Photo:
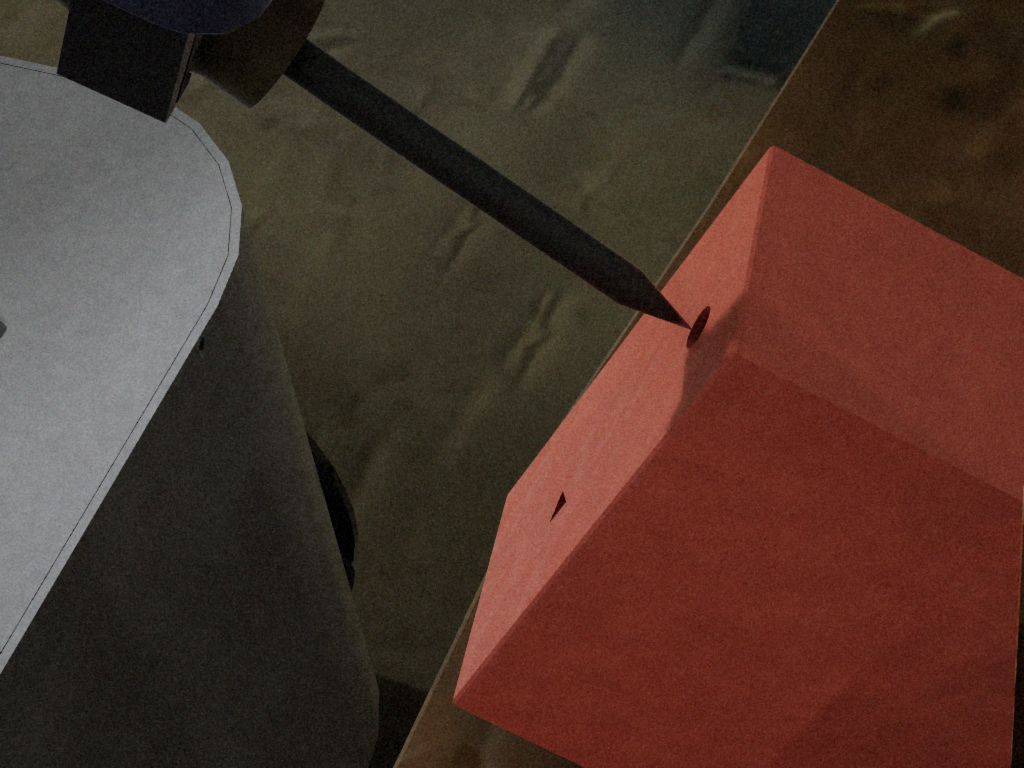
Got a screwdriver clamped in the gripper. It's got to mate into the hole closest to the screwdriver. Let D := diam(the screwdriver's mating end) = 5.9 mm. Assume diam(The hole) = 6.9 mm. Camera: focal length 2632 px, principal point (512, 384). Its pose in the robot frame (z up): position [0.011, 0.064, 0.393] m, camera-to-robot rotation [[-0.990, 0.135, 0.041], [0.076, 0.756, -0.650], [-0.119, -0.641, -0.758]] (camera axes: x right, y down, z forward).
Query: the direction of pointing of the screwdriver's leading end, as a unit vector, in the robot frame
[-0.71, 0.27, -0.65]
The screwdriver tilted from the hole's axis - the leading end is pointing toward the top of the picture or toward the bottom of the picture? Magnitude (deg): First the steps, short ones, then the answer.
Leading end at (693, 330)
50 mm back along its center line: (413, 139)
If it were straight, that would be at (386, 172)
The difference has a component of 41.0 px toward the top of the picture
At about 7.17 px/mm, that's 41.0 / 7.17 = 5.7 mm
Its back end leans asin(5.7 / 50) = 7° that way, so its leading end points toward the bottom of the picture
Answer: down, 7 degrees
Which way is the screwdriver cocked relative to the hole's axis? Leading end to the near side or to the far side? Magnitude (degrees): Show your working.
If it were straight, the screwdriver would be seen about 77° from end-on
It's seen about 70° from end-on
Its back end leans 77 - 70 = 7° to the near side, so its leading end points to the far side
Answer: far side, 7 degrees
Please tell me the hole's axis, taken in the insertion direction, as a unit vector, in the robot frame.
[-0.80, 0.29, -0.52]
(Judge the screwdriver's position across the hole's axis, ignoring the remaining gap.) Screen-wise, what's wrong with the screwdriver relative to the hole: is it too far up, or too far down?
It's too far down on the screen.
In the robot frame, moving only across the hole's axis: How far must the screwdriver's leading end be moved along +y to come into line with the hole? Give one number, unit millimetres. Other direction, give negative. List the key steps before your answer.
Move toward the bottom of the picture ≈ -0.8 mm, along [0.58, 0.60, -0.55]
Move to the far side ≈ 0.2 mm, along [0.16, -0.74, -0.65]
y: -0.8 × 0.6 + 0.2 × -0.74 = -0.6 mm
Answer: -0.6
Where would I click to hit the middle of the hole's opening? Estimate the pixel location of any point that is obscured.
(698, 327)
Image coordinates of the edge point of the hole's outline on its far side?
(693, 324)
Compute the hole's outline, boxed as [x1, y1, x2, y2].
[686, 306, 710, 348]
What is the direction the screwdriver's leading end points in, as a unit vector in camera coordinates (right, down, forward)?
[0.80, 0.53, 0.29]
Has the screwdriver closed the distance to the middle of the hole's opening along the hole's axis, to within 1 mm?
yes
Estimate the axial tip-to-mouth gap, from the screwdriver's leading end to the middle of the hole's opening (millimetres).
0.4 mm
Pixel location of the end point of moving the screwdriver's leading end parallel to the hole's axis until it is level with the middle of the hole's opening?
(696, 332)
